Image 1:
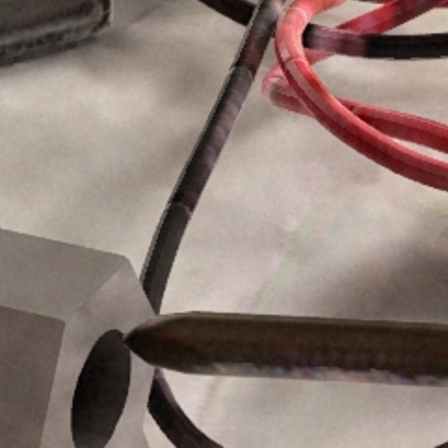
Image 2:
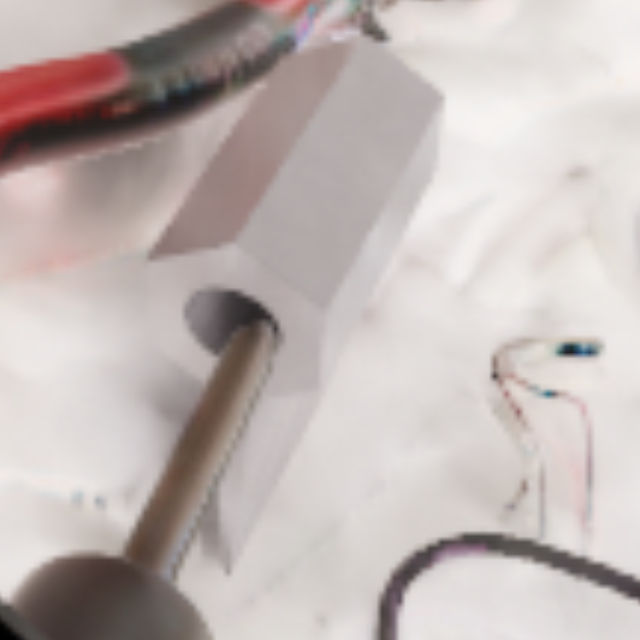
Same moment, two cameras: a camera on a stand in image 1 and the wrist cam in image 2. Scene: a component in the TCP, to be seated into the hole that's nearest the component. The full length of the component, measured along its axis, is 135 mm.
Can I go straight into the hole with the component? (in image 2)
Not yet. Swing the component's tail end 9° away from the camera, pivoting on its leading end. Move the component 3.2 mm left and 4.6 mm away from the camera. Then guide it straight in.
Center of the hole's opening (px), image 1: x=101, y=393
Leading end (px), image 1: x=126, y=338
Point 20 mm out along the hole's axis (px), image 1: x=293, y=438
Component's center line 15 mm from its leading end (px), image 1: x=267, y=348
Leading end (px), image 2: x=264, y=326
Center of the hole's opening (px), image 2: x=232, y=327
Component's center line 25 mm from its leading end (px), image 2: x=196, y=457
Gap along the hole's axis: 1.6 mm
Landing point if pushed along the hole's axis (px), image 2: x=269, y=317
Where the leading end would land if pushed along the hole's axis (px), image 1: x=111, y=335
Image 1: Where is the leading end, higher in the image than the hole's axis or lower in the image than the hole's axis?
Higher
